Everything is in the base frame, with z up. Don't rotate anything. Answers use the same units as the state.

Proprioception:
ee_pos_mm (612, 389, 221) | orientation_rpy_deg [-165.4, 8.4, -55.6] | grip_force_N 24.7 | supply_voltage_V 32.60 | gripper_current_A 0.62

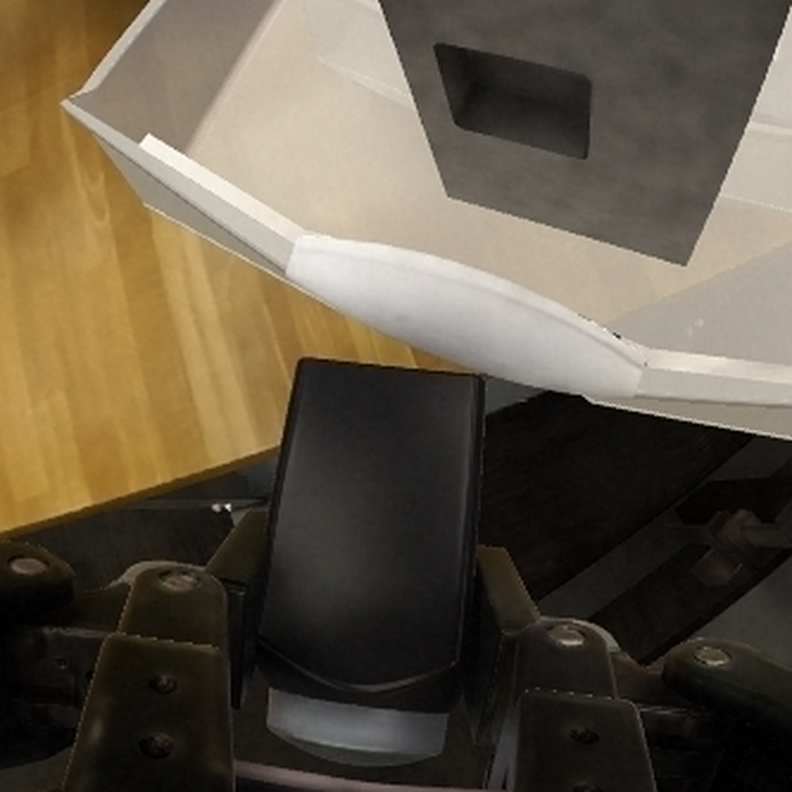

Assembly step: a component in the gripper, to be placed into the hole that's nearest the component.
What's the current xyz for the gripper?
(612, 389, 221)
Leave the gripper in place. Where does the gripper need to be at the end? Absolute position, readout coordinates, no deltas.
(612, 389, 221)
